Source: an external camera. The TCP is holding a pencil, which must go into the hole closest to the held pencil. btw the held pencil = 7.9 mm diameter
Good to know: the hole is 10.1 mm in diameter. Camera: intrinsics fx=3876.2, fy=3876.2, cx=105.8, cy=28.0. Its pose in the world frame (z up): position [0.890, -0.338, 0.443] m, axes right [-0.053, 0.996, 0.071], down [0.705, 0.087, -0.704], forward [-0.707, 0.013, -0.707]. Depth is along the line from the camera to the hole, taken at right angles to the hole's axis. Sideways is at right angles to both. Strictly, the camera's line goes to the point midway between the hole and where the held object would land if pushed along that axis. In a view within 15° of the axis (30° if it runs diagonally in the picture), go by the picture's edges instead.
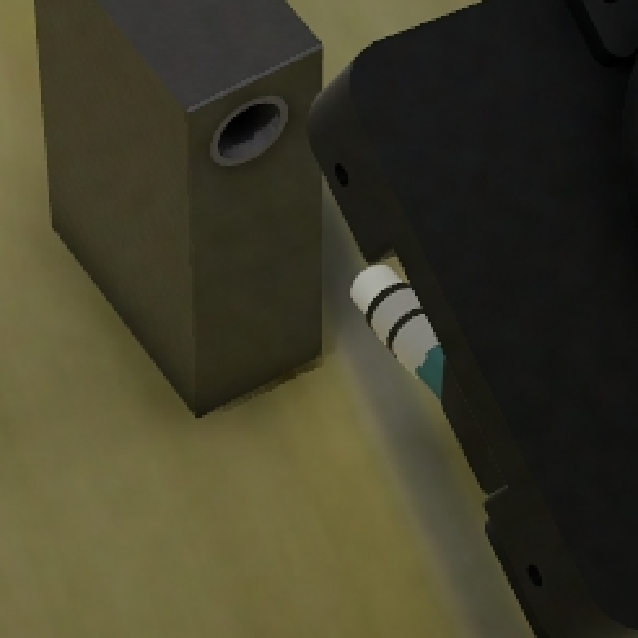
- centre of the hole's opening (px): [249, 131]
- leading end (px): [368, 281]
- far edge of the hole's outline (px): [262, 146]
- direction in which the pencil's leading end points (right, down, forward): [-0.50, -0.58, 0.64]
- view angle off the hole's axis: 57°
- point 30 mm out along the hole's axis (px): [370, 279]
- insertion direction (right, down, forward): [-0.51, -0.64, 0.58]
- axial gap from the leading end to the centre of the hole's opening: 27 mm
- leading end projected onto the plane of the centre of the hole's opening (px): [260, 148]

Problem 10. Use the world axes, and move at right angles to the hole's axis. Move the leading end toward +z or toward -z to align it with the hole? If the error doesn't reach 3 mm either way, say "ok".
+z

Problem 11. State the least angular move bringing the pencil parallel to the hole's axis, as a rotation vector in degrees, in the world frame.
[-3, 4, 1]

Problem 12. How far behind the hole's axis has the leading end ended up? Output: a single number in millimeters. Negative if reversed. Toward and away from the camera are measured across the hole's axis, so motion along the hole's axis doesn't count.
5

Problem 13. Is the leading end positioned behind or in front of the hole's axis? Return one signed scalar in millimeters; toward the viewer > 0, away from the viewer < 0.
-5

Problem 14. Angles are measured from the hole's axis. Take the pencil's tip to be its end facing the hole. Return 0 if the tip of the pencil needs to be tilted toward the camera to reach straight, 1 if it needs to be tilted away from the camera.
0

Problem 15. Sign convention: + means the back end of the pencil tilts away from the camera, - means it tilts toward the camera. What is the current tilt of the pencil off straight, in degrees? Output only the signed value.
-5

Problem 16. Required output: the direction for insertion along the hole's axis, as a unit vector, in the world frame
[-0.83, -0.56, 0.00]

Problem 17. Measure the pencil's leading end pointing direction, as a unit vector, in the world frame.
[-0.84, -0.54, -0.08]
